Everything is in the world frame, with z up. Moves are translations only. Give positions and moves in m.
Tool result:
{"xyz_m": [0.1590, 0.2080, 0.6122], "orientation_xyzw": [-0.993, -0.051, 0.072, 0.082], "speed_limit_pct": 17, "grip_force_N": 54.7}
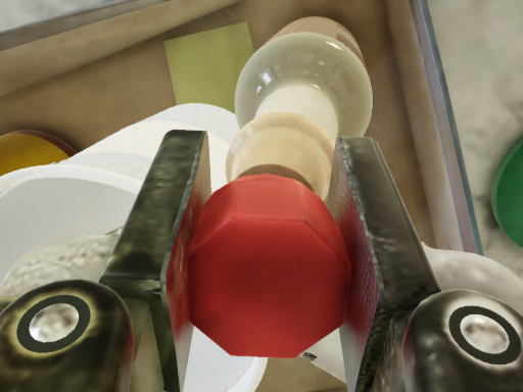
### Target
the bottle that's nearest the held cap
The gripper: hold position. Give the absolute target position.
[0.1590, 0.2080, 0.6122]

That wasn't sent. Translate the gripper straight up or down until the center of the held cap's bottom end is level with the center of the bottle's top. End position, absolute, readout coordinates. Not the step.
[0.1590, 0.2080, 0.5996]

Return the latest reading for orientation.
[-0.993, -0.051, 0.072, 0.082]
